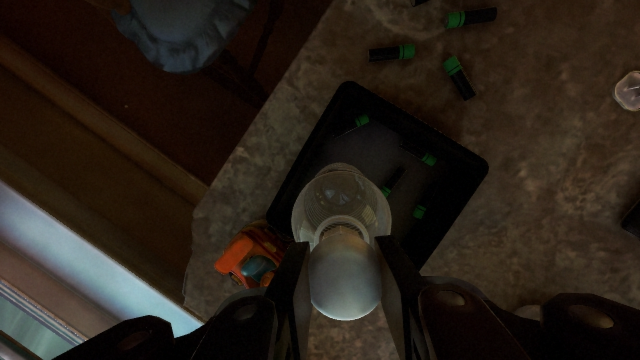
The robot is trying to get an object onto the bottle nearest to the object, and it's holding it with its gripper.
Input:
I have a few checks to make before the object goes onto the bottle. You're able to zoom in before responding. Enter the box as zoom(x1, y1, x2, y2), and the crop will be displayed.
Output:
zoom(270, 190, 400, 320)
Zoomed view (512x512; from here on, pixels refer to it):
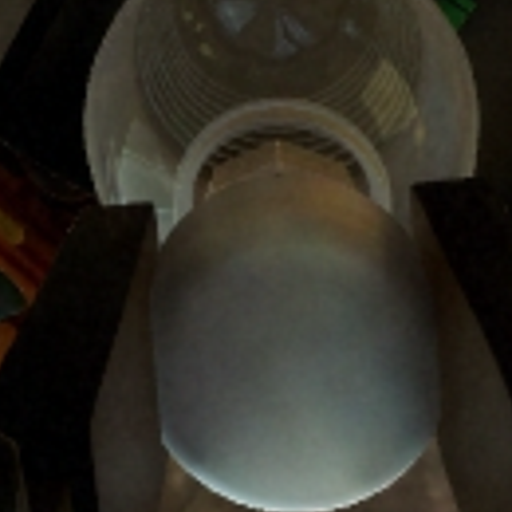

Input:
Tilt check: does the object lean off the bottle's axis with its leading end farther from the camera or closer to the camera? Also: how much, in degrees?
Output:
farther, 0.8°

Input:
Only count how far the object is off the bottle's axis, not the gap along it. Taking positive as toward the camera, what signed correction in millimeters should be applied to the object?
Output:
-3.0 mm

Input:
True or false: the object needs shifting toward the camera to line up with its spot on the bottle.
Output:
False

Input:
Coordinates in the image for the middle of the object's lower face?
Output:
(288,313)

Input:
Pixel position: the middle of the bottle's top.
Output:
(283,251)

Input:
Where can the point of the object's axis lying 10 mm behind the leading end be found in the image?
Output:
(293,369)

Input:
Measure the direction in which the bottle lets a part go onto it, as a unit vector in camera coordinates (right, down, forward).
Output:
[0.07, -0.12, 0.99]

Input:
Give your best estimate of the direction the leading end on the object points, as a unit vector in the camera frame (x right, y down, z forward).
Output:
[0.05, -0.11, 0.99]

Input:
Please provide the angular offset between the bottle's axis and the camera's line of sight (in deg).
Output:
23.6°

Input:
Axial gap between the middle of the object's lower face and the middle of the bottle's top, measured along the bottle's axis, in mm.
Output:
20.5 mm

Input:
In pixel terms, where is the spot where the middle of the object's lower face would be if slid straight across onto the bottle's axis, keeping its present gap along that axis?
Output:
(286,343)

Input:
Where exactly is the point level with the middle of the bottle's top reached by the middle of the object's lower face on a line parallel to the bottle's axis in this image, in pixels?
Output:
(284,226)
